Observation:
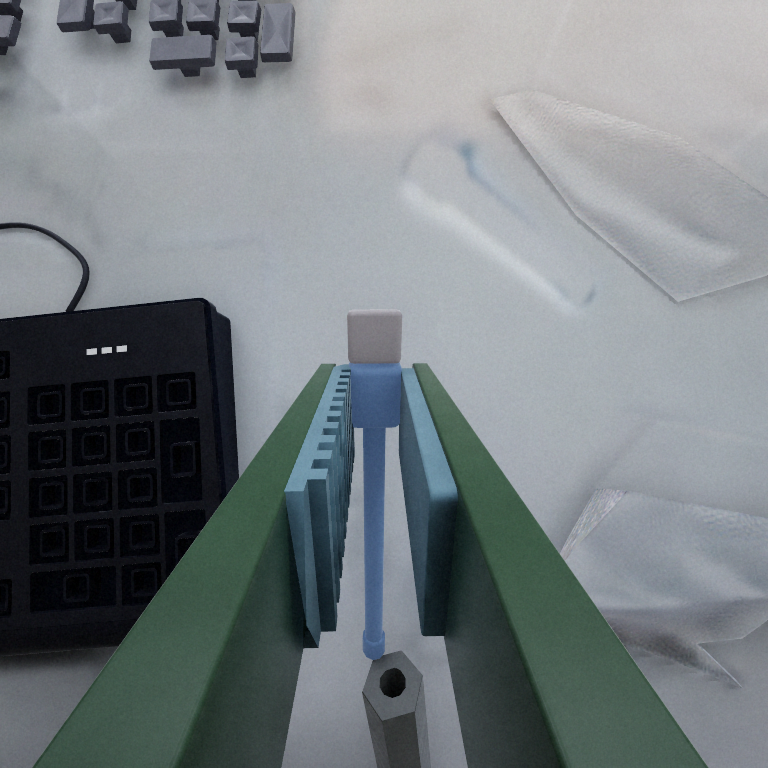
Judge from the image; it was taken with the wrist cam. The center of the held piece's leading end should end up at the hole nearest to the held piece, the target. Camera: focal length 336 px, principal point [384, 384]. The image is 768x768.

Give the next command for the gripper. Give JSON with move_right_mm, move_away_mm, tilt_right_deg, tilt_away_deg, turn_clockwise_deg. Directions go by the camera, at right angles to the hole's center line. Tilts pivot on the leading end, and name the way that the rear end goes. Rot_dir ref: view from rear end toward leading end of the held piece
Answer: {"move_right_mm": 4.3, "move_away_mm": -10.0, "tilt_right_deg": -5, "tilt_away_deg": 1, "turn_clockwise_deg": 0}
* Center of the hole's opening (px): [392, 682]
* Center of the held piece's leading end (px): [373, 649]
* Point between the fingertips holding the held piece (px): [374, 411]
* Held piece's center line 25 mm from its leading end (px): [372, 598]
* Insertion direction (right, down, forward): [0.10, 0.93, 0.36]
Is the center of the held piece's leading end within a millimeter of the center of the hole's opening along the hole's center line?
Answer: Yes
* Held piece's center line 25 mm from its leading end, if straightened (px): [365, 597]
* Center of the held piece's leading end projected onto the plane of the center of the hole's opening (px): [374, 651]
